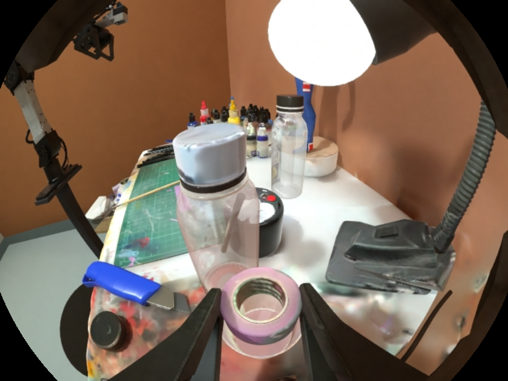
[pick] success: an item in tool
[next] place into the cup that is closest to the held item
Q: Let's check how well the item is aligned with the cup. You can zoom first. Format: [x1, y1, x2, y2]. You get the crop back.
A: [150, 201, 330, 381]
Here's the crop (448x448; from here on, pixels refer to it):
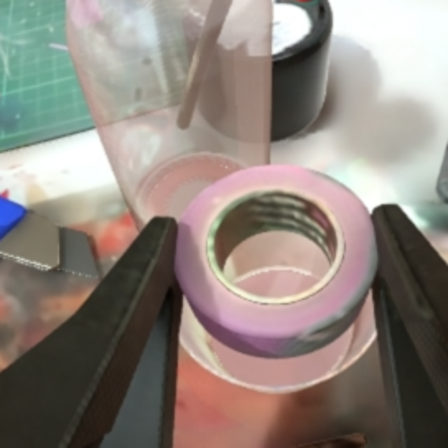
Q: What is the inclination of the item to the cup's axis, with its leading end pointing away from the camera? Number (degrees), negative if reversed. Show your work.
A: Leading end at [277, 275]
10 mm back along its center line: [276, 257]
If it were straight, that would be at [276, 260]
The difference has a component of 3.5 px further from the camera
At about 4.1 px/mm, that's 3.5 / 4.1 = 0.9 mm
Its rear end leans asin(0.9 / 10) = 5° that way, so its leading end points nearer to the camera
=> -5
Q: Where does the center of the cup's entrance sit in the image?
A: [276, 283]
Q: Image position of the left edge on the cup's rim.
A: [166, 282]
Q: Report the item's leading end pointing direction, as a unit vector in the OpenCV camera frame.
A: [0.05, 0.87, 0.49]
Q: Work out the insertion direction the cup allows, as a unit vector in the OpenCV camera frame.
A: [0.04, 0.83, 0.56]
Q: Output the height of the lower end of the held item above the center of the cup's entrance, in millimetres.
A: 5.6 mm
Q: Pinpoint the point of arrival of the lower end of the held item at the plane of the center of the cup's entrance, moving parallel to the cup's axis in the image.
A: [277, 282]
